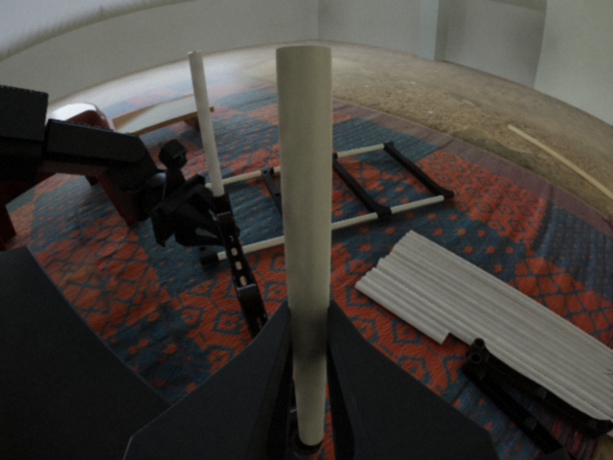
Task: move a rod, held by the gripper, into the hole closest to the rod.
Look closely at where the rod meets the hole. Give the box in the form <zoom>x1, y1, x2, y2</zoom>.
<zoom>260, 360, 360, 460</zoom>
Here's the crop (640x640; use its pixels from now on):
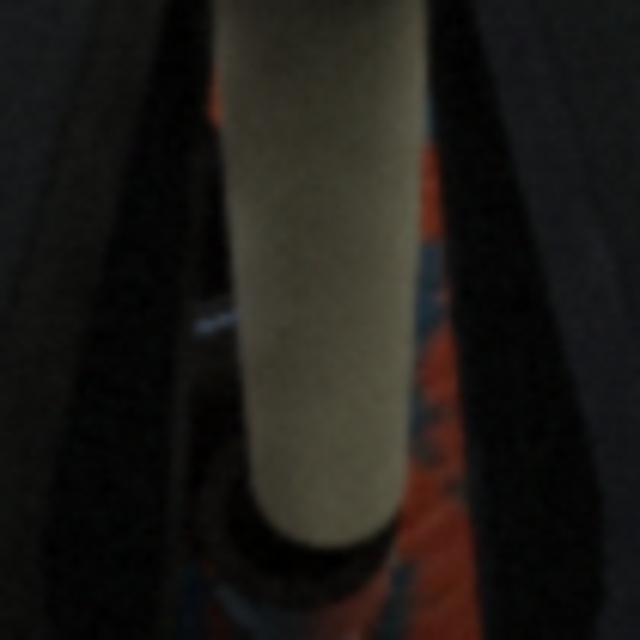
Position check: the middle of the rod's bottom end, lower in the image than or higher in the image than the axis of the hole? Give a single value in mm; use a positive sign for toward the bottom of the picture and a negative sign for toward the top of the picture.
-0.6
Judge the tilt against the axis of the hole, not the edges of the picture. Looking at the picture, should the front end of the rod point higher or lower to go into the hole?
higher
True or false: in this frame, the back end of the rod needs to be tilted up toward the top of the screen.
False
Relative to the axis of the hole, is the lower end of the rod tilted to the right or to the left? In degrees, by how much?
Left, 0.2°
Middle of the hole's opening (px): (296, 513)
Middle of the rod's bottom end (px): (329, 480)
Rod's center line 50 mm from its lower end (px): (323, 187)
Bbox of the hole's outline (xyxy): [224, 448, 368, 580]
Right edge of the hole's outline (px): (369, 513)
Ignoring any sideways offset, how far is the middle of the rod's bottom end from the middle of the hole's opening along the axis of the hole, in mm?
Can't tell exactly from nearly end-on: roughly 4 to 24 mm. A side view would settle it.
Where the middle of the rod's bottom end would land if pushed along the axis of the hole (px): (330, 507)
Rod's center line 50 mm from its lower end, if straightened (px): (322, 331)
